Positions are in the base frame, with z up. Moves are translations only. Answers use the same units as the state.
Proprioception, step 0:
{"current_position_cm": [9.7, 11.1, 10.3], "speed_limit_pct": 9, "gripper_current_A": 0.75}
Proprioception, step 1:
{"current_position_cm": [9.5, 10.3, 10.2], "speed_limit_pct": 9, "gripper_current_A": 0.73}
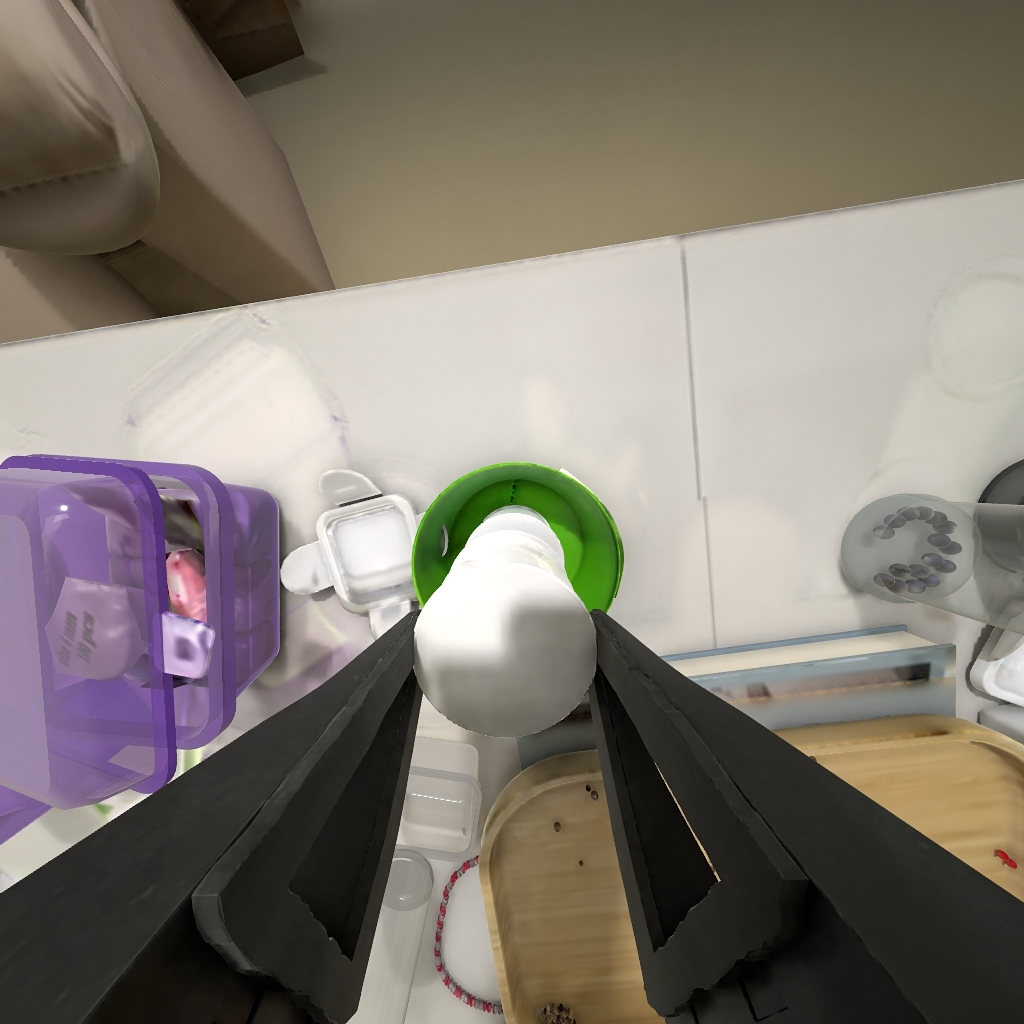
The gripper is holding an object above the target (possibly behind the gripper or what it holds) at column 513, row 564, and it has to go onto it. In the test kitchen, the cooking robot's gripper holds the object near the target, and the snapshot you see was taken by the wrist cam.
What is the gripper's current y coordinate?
10.3
